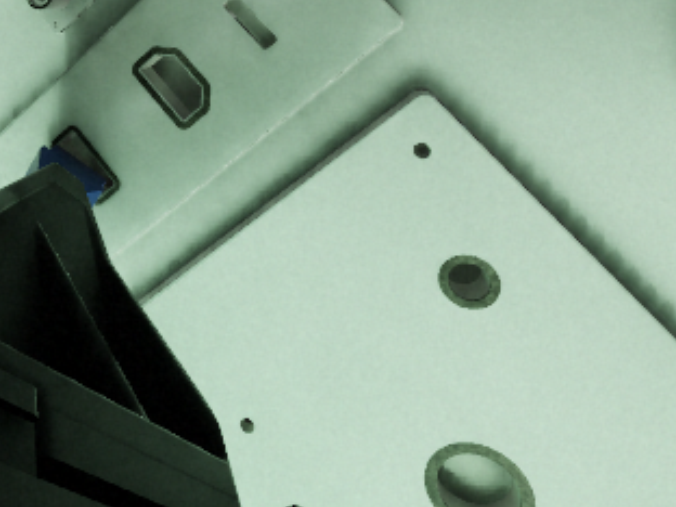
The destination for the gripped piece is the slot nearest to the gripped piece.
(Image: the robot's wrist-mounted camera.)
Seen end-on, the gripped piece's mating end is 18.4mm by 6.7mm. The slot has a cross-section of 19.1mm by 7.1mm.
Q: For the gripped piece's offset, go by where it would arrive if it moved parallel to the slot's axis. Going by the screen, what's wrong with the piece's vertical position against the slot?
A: It's low
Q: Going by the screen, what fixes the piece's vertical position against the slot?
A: Bring it higher
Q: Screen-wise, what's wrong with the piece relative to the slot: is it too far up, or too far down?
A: It's too far down on the screen.
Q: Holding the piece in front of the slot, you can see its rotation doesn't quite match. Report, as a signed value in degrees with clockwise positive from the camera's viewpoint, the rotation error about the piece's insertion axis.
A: -17 degrees
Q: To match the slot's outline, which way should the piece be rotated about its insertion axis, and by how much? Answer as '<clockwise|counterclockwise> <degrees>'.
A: clockwise 17
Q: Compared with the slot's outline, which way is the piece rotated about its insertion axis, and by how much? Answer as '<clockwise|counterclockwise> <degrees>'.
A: counterclockwise 17
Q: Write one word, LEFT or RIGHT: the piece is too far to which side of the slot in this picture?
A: LEFT
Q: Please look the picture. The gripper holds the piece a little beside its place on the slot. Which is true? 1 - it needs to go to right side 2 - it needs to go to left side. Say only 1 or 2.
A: 1
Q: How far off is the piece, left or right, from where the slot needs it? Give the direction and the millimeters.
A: 2.1 mm left
